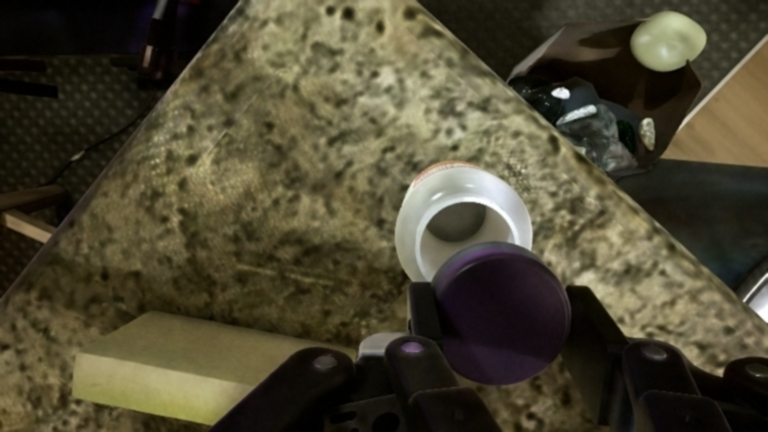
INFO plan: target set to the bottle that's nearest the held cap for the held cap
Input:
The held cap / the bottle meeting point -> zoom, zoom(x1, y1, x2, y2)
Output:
zoom(370, 152, 650, 432)
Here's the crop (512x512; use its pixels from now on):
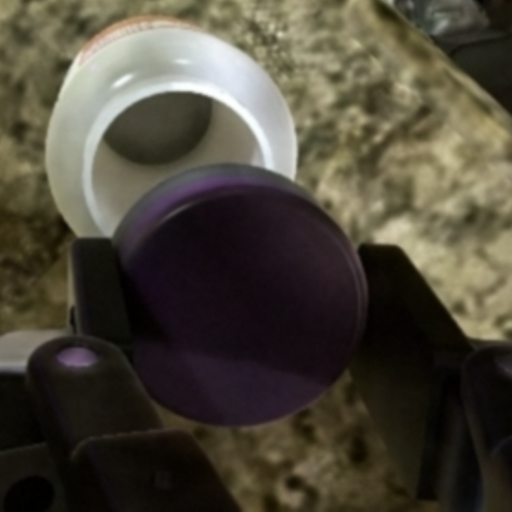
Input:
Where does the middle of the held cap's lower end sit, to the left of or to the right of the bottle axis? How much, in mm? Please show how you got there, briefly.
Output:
Leading end at (223, 279), bottle at (178, 176)
Gap along the axis ≈ 18.7 mm
Pushed straight on, it lands at (211, 249)
Its miss has a component of 35.2 px to the right
Scale that way ≈ 5.62 px/mm
Offset = 35.2 / 5.62 = 6.3 mm
Answer: 6.3 mm right
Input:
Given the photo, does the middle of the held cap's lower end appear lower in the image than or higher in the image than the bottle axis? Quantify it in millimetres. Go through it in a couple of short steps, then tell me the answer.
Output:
Leading end at (223, 279), bottle at (178, 176)
Gap along the axis ≈ 18.7 mm
Pushed straight on, it lands at (211, 249)
Its miss has a component of 72.7 px toward the bottom of the picture
Scale that way ≈ 5.45 px/mm
Offset = 72.7 / 5.45 = 13.3 mm
Answer: 13.3 mm lower
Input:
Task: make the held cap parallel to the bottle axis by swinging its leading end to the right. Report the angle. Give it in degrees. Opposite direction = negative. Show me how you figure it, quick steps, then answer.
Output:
Leading end at (223, 279)
10 mm back along its center line: (235, 303)
If it were straight, that would be at (230, 297)
The difference has a component of 4.9 px to the right
At about 6.59 px/mm, that's 4.9 / 6.59 = 0.7 mm
Its rear end leans asin(0.7 / 10) = 4° that way, so its leading end points to the left
Answer: +4
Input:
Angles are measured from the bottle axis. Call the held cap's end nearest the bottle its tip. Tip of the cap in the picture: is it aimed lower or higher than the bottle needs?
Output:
higher
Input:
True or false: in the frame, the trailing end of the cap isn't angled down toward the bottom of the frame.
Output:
False
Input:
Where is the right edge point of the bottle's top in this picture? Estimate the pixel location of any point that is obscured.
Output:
(275, 178)
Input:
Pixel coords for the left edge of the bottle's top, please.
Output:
(81, 175)
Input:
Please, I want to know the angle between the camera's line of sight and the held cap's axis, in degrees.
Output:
24
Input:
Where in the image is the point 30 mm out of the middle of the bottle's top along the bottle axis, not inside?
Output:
(191, 214)
